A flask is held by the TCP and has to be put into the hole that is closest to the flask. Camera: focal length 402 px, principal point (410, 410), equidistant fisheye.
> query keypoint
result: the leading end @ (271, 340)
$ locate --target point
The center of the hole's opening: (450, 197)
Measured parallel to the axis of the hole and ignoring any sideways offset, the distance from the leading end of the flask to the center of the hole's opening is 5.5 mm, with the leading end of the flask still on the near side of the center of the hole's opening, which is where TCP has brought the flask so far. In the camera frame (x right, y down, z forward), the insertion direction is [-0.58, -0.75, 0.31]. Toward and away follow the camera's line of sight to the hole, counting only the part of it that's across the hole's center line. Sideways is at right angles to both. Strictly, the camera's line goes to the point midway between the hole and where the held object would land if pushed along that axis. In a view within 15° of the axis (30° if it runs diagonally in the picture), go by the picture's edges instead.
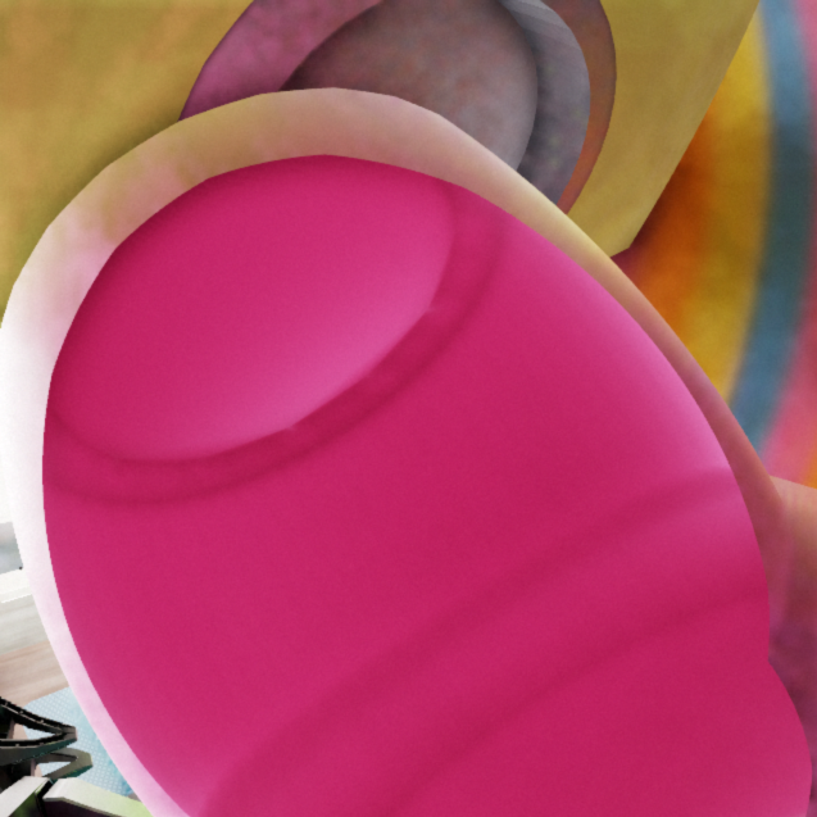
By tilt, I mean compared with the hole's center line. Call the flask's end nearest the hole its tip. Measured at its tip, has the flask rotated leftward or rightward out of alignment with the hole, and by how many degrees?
Rightward, 3°
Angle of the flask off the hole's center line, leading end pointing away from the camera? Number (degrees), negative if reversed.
-2
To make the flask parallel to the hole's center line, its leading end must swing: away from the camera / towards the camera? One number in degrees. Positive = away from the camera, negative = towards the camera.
+2
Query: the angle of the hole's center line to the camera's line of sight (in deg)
54°
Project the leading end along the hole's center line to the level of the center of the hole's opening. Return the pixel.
(253, 310)
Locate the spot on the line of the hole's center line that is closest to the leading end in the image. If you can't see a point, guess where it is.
(476, 218)
